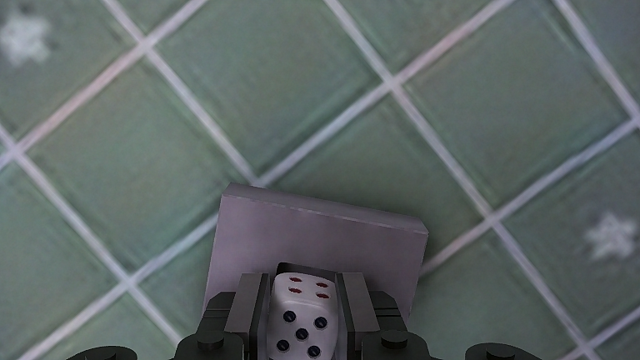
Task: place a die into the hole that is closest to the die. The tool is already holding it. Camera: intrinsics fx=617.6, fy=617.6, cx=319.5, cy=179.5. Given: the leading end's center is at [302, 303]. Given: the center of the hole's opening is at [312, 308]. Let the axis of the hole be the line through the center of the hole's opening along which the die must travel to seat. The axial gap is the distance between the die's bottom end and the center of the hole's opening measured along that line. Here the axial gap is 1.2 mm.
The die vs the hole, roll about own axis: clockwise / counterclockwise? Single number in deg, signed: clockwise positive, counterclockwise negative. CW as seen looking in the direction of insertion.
1
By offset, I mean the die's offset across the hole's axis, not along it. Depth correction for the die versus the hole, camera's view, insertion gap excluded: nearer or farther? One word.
farther
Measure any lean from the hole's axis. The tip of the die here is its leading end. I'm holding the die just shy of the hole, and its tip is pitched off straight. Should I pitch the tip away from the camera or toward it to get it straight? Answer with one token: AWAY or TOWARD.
AWAY
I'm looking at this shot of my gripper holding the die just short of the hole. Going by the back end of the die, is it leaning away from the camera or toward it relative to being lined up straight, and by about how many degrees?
Away from the camera, 3°
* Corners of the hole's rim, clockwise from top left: [278, 261], [361, 276], [344, 353], [263, 339]
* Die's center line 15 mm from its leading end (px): [301, 329]
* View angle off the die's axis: 25°
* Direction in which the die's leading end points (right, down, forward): [-0.02, -0.23, 0.97]
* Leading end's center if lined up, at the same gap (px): [311, 309]
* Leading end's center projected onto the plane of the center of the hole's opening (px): [302, 302]
